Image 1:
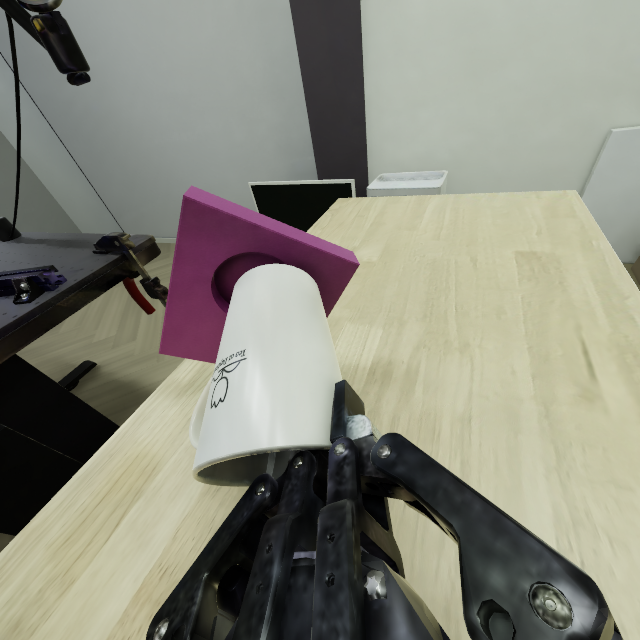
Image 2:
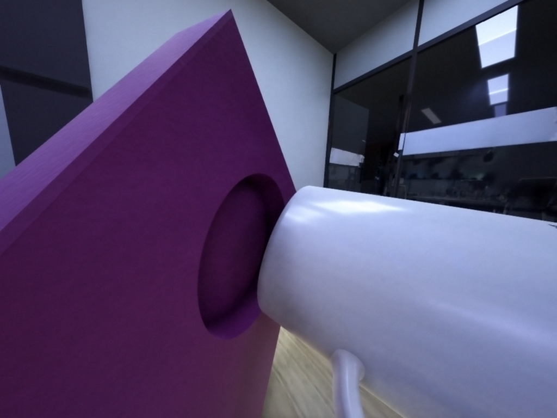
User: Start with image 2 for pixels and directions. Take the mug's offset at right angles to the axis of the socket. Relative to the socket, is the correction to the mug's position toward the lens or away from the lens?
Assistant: Toward the lens

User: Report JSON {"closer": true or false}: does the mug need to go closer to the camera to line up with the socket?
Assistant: {"closer": true}

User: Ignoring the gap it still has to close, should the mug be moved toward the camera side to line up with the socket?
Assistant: Yes

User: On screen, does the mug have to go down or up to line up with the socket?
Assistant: Down

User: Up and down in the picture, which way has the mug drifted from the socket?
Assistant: Up

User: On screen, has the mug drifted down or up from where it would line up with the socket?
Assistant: Up

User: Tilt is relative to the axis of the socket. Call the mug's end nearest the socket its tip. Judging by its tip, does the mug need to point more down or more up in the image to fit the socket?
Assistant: down

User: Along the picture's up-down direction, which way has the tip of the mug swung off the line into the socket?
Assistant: Upward
